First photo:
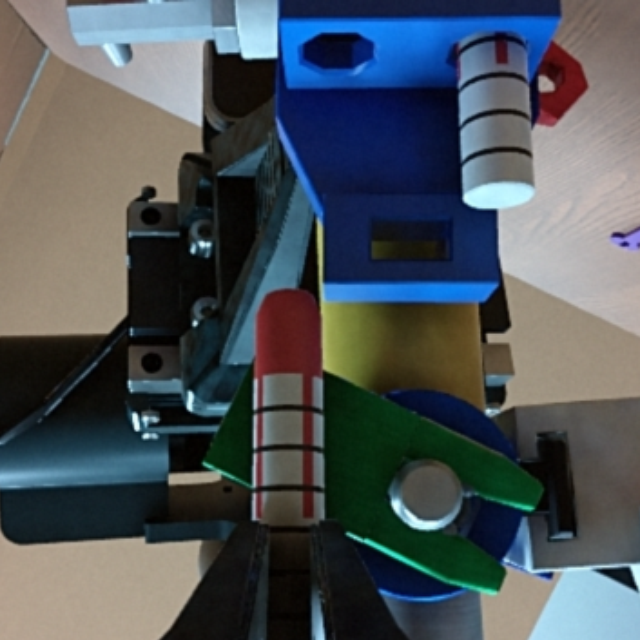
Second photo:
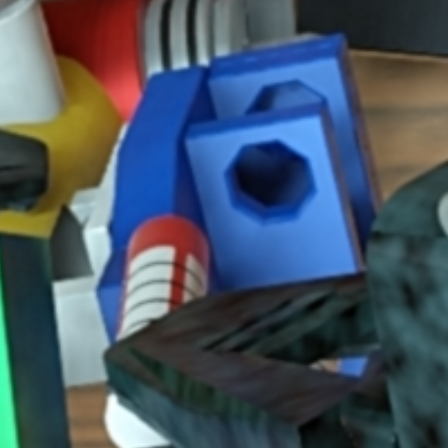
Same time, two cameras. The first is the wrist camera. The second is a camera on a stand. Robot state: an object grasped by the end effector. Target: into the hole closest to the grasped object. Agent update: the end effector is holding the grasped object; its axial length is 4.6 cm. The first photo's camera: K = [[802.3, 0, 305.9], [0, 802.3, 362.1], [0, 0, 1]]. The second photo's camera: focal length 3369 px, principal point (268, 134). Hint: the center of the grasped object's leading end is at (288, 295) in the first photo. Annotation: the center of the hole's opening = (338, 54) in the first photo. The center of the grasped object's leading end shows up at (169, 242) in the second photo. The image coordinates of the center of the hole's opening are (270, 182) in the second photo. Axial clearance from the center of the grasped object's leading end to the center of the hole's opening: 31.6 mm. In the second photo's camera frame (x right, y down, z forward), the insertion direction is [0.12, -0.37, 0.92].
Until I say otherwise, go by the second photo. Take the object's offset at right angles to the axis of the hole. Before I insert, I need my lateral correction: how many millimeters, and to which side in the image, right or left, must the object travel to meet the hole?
9 mm, right
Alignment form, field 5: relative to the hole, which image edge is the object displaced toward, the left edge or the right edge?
Left edge
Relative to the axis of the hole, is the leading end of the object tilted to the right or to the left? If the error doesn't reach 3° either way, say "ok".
Left
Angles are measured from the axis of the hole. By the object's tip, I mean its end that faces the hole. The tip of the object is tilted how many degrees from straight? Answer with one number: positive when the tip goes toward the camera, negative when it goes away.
-3°
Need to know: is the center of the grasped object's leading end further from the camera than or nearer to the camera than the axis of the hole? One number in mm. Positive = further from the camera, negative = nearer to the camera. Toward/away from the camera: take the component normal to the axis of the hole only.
-3
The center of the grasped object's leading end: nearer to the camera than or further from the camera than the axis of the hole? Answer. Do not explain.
Nearer
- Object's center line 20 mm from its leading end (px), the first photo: (288, 441)
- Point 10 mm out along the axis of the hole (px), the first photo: (339, 124)
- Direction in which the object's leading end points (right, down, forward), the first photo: [0.00, -0.97, 0.25]
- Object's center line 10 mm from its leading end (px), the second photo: (166, 277)
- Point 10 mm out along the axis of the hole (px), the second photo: (260, 214)
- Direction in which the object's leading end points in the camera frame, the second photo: [0.01, -0.35, 0.94]
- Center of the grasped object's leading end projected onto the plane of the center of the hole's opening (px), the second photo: (207, 138)
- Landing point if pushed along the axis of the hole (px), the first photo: (288, 78)
